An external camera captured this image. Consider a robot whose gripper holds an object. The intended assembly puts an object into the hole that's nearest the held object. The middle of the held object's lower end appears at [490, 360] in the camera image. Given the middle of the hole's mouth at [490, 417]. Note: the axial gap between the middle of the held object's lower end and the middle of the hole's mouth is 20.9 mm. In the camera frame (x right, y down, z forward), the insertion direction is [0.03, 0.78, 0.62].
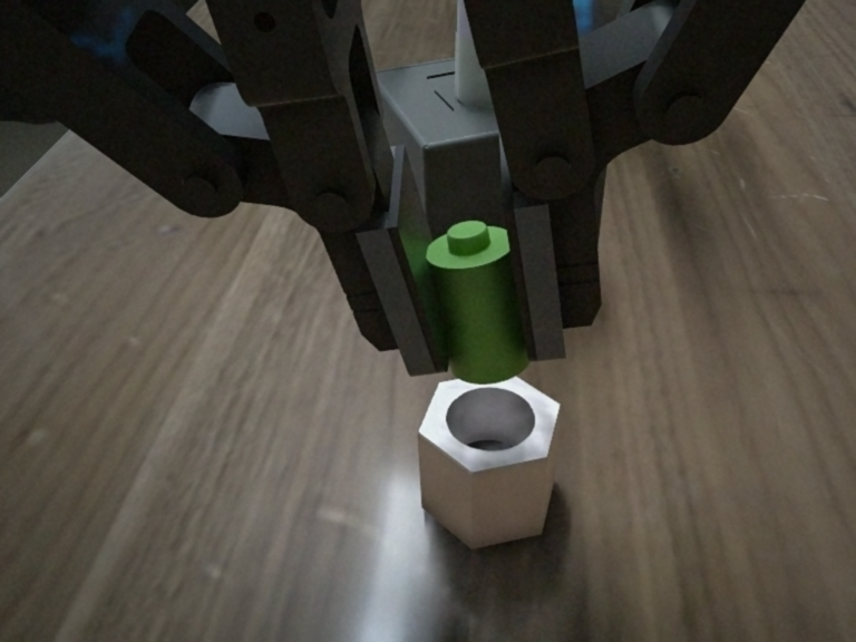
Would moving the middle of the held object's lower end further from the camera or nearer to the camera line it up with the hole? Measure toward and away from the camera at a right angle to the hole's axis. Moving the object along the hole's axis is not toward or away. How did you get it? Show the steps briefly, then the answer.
Lower end at [490, 360], hole at [490, 417]
Gap along the axis ≈ 20.9 mm
Pushed straight in, it lands at [489, 435]
Its miss has a component of 17.9 px nearer to the camera
Scale that way ≈ 3.44 px/mm
Offset = 17.9 / 3.44 = 5.2 mm
=> further
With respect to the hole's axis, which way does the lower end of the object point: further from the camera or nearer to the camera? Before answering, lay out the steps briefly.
If it were straight, the object would be seen about 49° from end-on
It's seen about 56° from end-on
Its top leans 56 - 49 = 7° further from the camera, so its lower end points nearer to the camera
=> nearer
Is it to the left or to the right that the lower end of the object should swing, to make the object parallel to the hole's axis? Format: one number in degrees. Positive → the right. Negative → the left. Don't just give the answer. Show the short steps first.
Lower end at [490, 360]
20 mm back along its center line: [474, 268]
If it were straight, that would be at [492, 275]
The difference has a component of 18.6 px to the left
At about 5.61 px/mm, that's 18.6 / 5.61 = 3.3 mm
Its top leans asin(3.3 / 20) = 9° that way, so its lower end points to the right
=> -9
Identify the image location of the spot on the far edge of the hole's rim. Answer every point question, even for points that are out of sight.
[490, 387]
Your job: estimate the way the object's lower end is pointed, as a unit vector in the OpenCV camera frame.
[0.19, 0.84, 0.50]
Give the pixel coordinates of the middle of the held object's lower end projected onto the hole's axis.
[491, 342]
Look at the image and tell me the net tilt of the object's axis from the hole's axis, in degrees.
12 degrees
